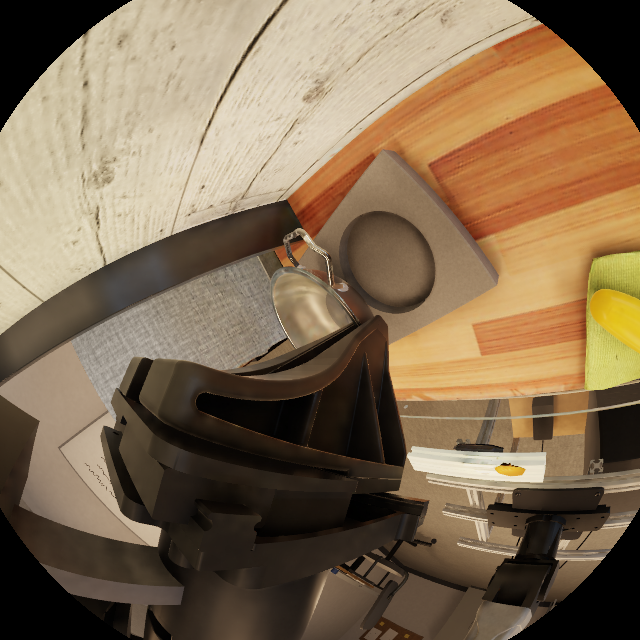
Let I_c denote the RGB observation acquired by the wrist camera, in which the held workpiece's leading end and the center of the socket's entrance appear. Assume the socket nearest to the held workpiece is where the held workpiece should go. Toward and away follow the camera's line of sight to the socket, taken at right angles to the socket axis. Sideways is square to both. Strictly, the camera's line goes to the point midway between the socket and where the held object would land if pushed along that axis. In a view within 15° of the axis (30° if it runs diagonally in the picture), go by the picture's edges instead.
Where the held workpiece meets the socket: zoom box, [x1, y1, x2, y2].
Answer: [230, 160, 480, 410]
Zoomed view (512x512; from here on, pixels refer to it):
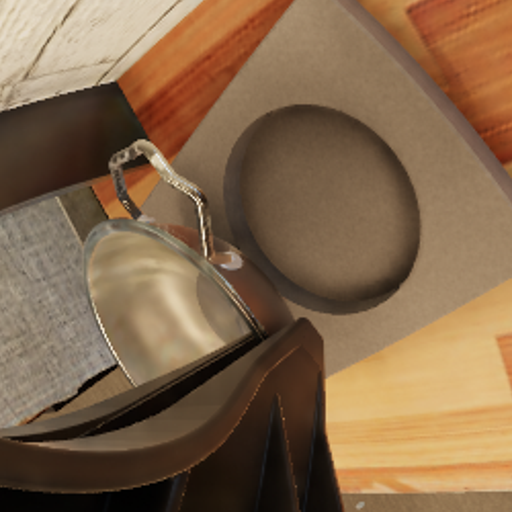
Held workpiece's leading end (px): (236, 312)
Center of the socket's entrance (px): (313, 215)
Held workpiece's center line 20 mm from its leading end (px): (195, 343)
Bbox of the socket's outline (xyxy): [223, 104, 420, 314]
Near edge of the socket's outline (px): (394, 151)
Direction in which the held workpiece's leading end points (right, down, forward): [0.71, -0.53, 0.47]
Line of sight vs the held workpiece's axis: 57°
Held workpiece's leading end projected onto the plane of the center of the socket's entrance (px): (283, 274)
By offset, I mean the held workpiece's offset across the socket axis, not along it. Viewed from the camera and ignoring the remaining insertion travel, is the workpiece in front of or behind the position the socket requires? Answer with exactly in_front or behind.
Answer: behind
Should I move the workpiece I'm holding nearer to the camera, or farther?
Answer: I should move it nearer.
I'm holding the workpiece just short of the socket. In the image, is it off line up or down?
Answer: down
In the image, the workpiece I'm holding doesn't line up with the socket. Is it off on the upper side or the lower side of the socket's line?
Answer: lower
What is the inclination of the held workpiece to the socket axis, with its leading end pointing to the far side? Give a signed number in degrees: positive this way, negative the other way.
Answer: -10
